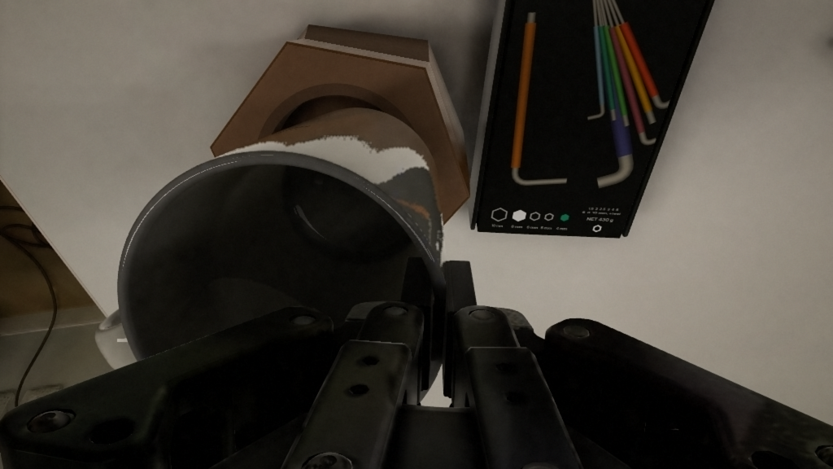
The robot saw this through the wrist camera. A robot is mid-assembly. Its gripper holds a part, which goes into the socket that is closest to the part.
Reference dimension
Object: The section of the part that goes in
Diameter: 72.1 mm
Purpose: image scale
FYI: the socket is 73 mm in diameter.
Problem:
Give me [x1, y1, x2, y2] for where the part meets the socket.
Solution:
[130, 0, 550, 420]
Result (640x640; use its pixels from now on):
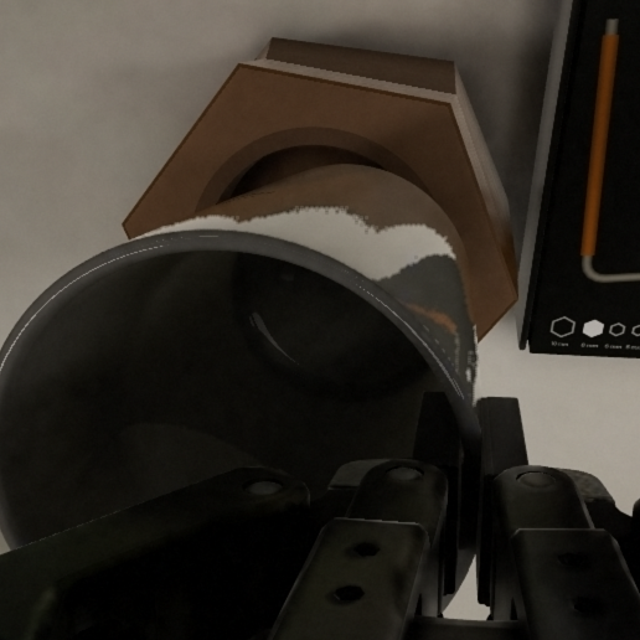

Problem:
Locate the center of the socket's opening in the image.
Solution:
(319, 262)

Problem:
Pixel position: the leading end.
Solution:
(350, 285)

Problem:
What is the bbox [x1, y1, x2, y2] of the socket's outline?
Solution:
[206, 145, 434, 370]

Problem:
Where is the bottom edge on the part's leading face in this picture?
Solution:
(353, 398)

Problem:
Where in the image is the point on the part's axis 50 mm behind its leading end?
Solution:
(317, 339)

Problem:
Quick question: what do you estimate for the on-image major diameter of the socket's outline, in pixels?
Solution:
234 px

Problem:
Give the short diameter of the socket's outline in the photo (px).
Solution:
219 px

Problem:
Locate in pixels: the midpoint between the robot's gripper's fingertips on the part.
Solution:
(470, 445)

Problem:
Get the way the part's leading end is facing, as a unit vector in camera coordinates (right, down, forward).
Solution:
[0.07, -0.33, 0.94]

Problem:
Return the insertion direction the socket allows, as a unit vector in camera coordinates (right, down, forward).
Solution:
[0.07, -0.33, 0.94]

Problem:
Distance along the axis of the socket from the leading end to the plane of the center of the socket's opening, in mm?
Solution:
27 mm

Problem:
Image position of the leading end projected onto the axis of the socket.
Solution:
(302, 284)

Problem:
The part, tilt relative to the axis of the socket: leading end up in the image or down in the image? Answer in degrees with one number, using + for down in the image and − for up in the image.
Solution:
0

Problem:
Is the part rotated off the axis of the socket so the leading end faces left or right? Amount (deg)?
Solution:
0 degrees

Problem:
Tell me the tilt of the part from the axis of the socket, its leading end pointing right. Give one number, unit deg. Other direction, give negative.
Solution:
0

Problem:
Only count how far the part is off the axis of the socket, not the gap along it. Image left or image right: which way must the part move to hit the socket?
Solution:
Image left

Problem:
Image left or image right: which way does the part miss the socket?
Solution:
Image right
